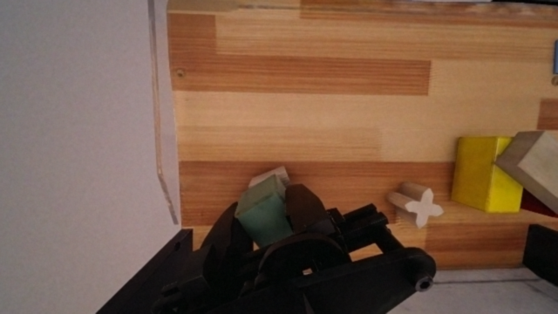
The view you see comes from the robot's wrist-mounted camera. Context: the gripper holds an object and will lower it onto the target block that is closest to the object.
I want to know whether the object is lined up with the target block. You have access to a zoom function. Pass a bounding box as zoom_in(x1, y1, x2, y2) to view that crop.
zoom_in(220, 120, 330, 230)
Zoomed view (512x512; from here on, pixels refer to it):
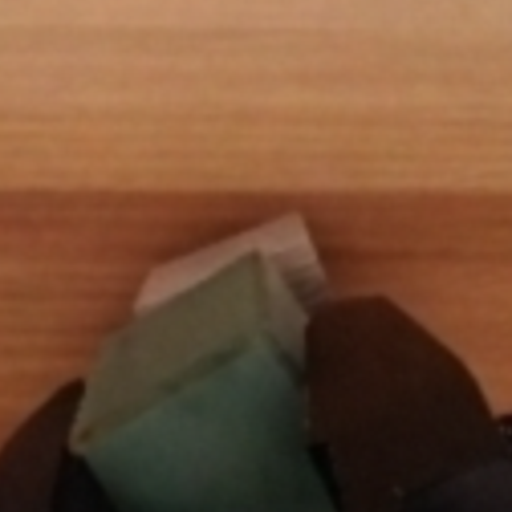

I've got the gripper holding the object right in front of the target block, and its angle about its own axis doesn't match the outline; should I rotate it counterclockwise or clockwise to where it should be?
Rotate it 10.5° clockwise.

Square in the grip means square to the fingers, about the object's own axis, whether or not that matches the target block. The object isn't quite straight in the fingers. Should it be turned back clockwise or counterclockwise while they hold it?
It should be turned back clockwise, 8.3 degrees.

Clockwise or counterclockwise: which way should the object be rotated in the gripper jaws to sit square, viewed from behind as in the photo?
Clockwise

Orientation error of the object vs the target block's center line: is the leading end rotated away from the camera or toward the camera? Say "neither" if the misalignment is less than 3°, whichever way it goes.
toward

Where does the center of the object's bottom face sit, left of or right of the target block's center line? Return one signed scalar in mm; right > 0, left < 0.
-3.5

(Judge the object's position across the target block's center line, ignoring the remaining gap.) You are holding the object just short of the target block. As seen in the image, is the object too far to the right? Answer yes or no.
No
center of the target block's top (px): x=254, y=356
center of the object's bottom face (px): x=231, y=367
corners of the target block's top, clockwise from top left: x=129, y=307, x=309, y=235, x=376, y=404, x=200, y=474
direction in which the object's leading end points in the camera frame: [-0.05, -0.24, 0.97]
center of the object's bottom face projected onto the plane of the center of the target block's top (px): x=232, y=360
